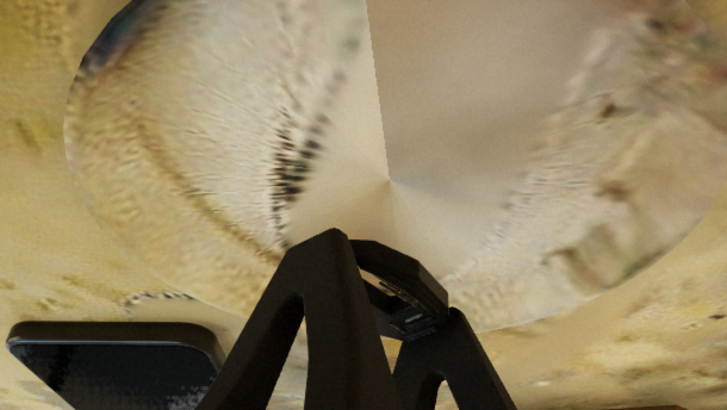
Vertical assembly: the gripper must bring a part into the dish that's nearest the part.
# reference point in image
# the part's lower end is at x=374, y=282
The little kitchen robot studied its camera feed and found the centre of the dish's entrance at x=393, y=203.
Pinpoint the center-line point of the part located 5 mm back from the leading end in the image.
x=374, y=302
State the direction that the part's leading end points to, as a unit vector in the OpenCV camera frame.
[0.05, -0.80, 0.59]
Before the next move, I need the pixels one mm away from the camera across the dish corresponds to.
2.6
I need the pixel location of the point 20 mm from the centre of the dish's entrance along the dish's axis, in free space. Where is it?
x=392, y=277
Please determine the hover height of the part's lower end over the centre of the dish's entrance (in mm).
18.2 mm
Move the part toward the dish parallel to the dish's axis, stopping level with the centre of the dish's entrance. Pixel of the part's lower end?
x=376, y=217
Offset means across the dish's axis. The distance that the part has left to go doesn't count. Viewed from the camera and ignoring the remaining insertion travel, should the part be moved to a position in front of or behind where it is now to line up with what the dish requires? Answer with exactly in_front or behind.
in_front
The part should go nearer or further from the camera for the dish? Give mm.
Nearer, 5.5 mm.
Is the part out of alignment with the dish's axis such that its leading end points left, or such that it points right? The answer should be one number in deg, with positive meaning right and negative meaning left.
0.0
